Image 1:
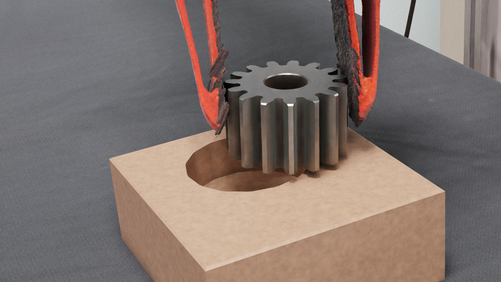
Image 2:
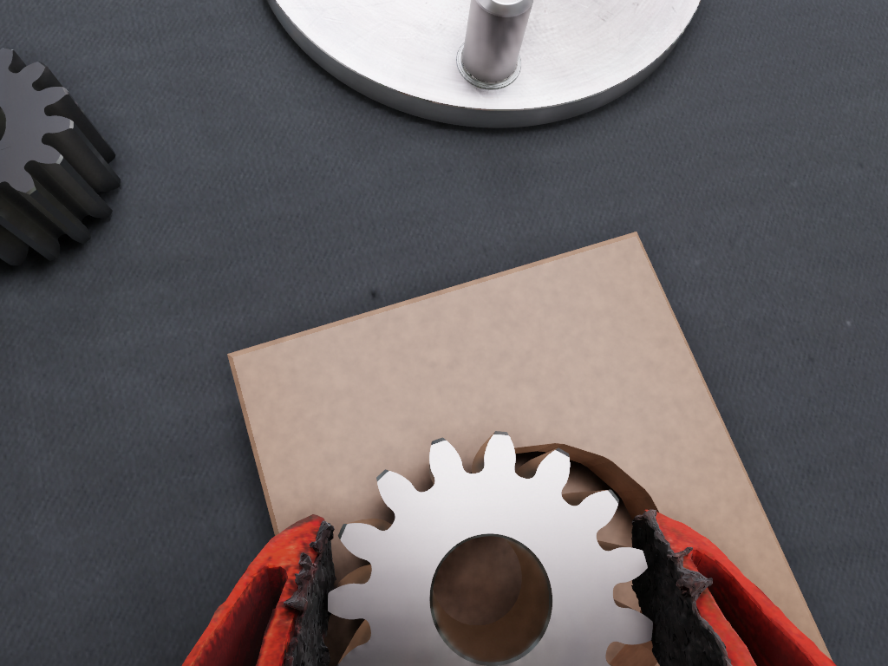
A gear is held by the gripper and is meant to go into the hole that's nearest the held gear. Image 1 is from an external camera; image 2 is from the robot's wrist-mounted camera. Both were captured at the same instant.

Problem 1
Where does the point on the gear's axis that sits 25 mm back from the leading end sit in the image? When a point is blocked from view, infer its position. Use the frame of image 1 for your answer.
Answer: [286, 81]
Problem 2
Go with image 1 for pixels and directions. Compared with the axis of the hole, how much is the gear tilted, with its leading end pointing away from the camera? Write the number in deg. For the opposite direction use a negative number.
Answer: -1
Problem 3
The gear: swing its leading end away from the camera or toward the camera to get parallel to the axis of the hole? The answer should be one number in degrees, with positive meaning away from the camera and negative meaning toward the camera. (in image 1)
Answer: 1
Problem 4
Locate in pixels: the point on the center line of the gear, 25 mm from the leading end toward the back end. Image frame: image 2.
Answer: [491, 597]
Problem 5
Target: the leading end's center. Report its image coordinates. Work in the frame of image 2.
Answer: [476, 576]
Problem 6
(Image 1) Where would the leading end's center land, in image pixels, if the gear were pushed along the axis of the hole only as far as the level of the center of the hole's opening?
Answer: [287, 156]
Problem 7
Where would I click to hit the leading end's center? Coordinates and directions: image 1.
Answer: [287, 148]
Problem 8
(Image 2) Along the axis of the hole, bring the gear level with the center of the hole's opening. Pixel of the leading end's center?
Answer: [474, 574]
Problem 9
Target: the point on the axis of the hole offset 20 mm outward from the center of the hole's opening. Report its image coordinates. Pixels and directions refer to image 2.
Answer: [590, 585]
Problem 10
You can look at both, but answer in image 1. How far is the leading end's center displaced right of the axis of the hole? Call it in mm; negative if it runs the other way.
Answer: 14.0
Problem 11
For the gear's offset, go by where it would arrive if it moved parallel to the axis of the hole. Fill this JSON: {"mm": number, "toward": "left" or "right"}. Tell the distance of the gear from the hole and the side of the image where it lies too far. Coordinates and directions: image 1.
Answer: {"mm": 14.0, "toward": "right"}
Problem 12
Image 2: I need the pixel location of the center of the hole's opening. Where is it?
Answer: [555, 572]
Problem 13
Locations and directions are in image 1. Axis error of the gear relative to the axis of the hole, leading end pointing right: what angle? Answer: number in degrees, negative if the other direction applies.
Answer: -3
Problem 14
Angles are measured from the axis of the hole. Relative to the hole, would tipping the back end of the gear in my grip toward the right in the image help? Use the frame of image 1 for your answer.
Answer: No
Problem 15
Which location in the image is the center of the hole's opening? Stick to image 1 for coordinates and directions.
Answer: [248, 161]
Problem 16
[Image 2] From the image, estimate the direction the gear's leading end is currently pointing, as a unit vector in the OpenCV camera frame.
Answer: [-0.02, 0.26, 0.96]
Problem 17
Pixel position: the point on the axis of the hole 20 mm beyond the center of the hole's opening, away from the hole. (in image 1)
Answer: [243, 109]
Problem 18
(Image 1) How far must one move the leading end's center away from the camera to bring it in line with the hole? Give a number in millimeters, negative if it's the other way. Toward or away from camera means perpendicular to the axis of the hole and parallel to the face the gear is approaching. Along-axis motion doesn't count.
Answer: -1.6
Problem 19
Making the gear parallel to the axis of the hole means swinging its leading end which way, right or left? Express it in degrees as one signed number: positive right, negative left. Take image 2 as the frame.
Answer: -3
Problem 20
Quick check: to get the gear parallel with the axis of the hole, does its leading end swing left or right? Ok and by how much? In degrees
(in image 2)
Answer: left, 3 deg
